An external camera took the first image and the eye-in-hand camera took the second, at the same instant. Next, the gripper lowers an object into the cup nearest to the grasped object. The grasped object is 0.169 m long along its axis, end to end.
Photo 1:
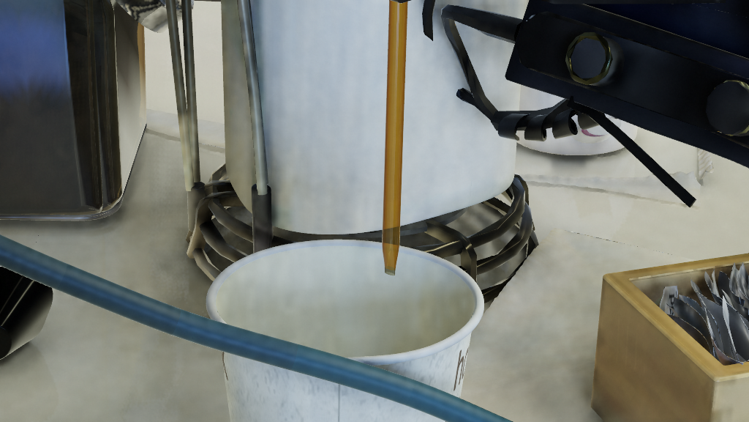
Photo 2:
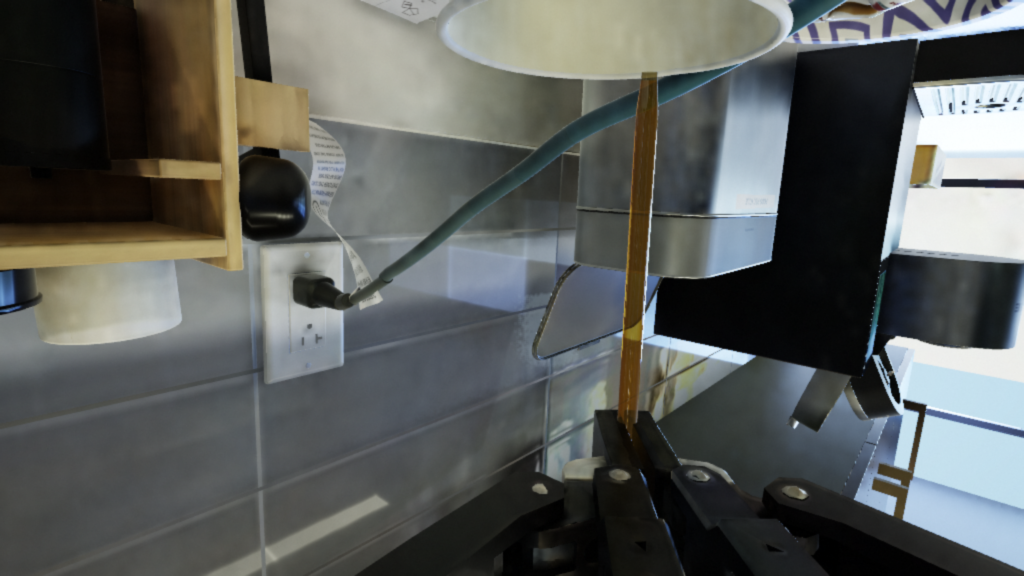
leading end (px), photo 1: (389, 273)
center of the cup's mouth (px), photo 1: (345, 296)
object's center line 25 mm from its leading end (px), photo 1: (392, 202)
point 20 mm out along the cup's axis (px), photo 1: (346, 239)
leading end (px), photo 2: (649, 72)
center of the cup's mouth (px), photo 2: (604, 44)
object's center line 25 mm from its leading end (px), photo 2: (643, 173)
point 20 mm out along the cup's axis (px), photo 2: (599, 122)
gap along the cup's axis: 8.7 mm
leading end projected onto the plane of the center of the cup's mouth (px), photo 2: (652, 35)
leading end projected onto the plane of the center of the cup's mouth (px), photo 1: (389, 298)
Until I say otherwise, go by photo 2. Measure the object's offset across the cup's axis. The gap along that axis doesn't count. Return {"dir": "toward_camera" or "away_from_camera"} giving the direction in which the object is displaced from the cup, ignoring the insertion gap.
{"dir": "toward_camera"}
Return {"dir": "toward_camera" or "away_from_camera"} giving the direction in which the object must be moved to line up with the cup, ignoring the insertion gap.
{"dir": "away_from_camera"}
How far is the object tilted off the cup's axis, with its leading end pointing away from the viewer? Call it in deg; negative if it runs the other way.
-1
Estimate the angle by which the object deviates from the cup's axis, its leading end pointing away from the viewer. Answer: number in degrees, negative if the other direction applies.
-1
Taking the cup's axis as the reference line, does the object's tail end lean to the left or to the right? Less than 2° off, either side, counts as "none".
none
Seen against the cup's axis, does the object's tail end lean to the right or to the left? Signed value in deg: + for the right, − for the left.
1
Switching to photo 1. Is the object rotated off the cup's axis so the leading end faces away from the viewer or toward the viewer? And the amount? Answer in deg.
2° away
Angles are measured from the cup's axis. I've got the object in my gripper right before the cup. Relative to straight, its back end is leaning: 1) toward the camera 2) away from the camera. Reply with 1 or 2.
1
